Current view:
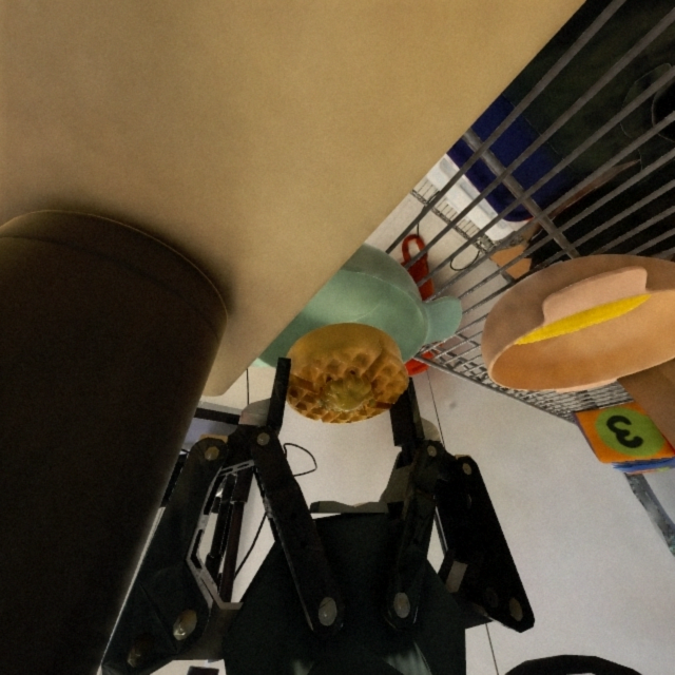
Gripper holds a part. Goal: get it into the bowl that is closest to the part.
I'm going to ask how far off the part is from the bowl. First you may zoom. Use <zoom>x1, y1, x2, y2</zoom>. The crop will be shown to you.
<zoom>130, 130, 490, 490</zoom>
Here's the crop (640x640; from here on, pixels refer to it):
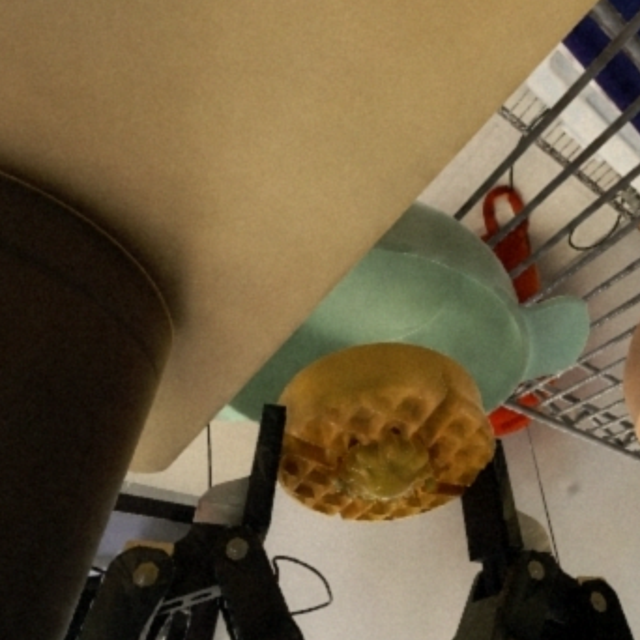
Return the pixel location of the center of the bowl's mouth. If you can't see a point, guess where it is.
(359, 376)
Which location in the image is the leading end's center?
(378, 417)
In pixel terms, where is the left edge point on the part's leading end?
(277, 423)
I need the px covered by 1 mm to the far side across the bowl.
1.6
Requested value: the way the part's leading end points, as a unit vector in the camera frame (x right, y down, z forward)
[-0.09, -0.66, 0.75]
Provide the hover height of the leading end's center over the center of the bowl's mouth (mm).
12.5
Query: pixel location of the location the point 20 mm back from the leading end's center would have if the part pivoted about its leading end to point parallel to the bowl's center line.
(378, 469)
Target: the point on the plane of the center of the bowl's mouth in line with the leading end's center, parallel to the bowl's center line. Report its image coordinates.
(379, 388)
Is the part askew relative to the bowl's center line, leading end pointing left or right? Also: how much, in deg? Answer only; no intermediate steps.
6.4° left
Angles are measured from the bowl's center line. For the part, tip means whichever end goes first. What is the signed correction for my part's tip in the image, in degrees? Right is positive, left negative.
6.4°
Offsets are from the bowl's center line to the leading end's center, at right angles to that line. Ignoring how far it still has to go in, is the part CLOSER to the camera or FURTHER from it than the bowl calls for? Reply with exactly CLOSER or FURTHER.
FURTHER
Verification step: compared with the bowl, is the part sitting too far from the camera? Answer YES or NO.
YES
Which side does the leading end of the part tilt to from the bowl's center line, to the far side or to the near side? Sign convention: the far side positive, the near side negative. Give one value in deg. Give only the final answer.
12.2
